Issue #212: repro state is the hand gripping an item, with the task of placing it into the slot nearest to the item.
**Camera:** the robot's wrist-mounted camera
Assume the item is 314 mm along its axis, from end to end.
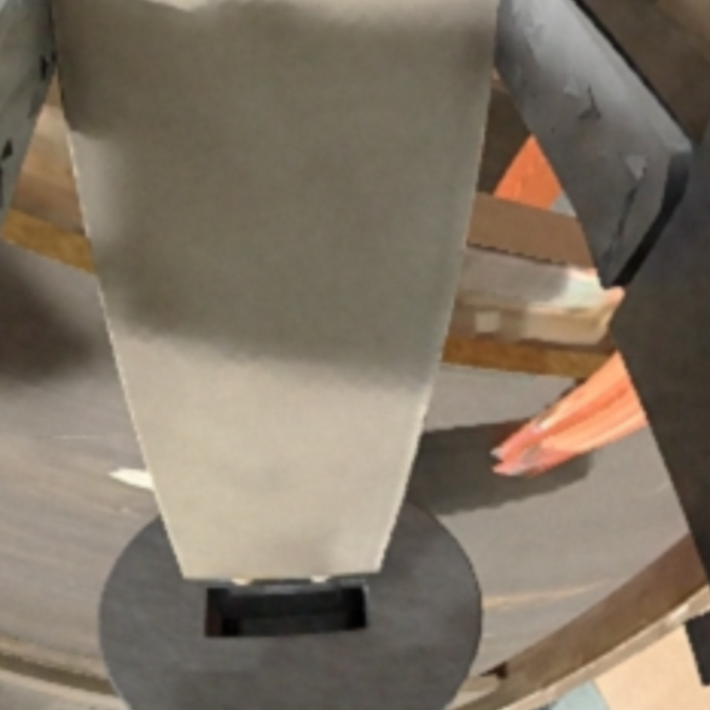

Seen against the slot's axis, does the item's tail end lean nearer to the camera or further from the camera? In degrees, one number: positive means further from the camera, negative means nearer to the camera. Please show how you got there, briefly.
Leading end at [281, 571]
50 mm back along its center line: [280, 496]
If it were straight, that would be at [260, 482]
The difference has a component of 16.3 px nearer to the camera
At about 3.71 px/mm, that's 16.3 / 3.71 = 4.4 mm
Its tail end leans asin(4.4 / 50) = 5° that way, so its leading end points further from the camera
=> -5
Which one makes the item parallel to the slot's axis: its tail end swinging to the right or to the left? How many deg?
4° left
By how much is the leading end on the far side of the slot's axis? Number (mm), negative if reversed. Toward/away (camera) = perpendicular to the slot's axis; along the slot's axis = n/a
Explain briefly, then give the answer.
Leading end at [281, 571], slot at [286, 610]
Gap along the axis ≈ 46.4 mm
Pushed straight in, it lands at [293, 623]
Its miss has a component of 14.0 px nearer to the camera
Scale that way ≈ 2.59 px/mm
Offset = 14.0 / 2.59 = 5.4 mm
=> -5.4
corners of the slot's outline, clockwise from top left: [206, 588], [364, 577], [372, 627], [204, 638]
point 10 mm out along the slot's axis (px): [284, 600]
